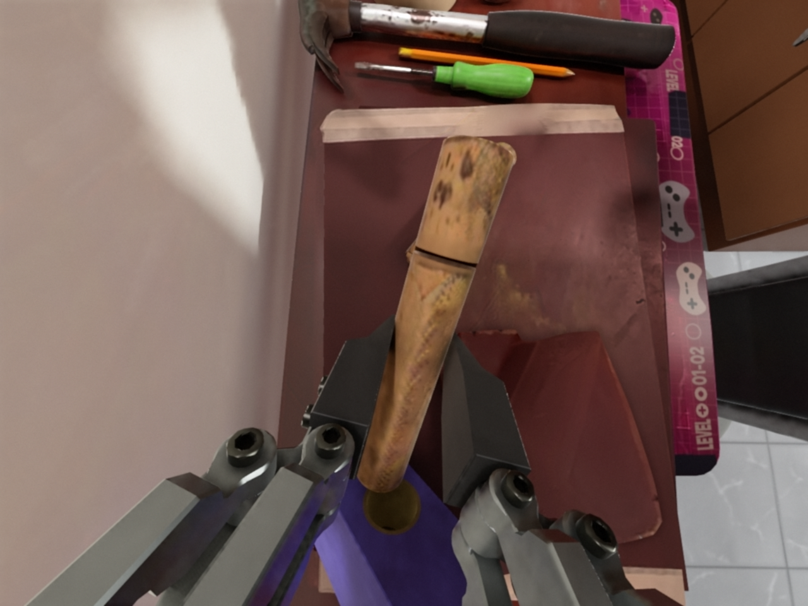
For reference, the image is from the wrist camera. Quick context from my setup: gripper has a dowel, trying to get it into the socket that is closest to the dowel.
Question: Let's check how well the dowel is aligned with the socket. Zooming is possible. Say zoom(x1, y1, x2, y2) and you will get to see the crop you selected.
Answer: zoom(240, 280, 530, 570)
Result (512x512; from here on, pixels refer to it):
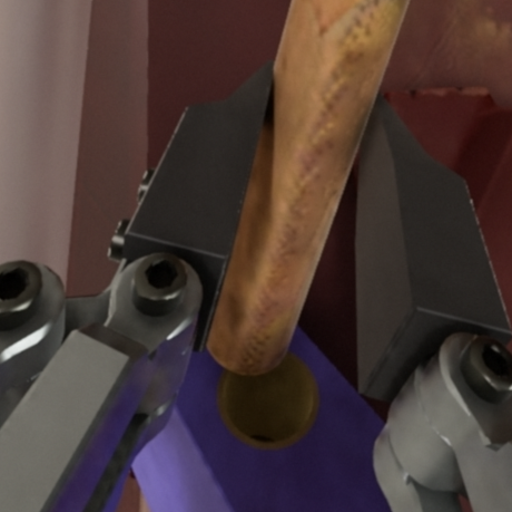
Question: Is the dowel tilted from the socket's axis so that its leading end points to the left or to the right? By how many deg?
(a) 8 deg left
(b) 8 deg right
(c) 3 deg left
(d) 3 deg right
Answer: a
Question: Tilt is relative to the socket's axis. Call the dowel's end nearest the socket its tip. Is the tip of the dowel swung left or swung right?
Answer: It's swung left.
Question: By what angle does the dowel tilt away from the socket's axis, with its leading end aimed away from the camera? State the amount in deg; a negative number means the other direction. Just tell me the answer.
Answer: 1
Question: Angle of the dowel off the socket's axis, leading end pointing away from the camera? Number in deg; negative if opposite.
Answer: 1
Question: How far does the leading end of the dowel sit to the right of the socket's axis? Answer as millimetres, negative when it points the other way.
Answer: -8.0
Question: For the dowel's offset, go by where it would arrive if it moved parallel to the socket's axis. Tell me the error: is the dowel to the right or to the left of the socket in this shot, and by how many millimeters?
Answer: To the left, 8.0 millimeters
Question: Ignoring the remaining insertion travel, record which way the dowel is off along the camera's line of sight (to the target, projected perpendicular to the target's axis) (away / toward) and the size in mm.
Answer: Away, 1.4 mm
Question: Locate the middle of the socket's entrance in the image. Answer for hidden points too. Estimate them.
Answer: [268, 392]
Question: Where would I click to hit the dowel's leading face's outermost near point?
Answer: [239, 376]
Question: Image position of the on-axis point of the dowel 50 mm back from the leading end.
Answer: [293, 180]
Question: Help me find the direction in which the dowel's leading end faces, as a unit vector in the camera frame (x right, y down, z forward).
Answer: [-0.26, 0.92, 0.30]
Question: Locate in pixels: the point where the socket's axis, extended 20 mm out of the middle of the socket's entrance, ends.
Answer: [275, 336]
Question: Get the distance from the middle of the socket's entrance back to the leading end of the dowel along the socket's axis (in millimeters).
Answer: 18.0 mm
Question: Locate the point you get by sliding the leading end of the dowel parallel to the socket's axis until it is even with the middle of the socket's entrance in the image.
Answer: [240, 383]
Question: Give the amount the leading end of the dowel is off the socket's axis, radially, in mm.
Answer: 8.1 mm
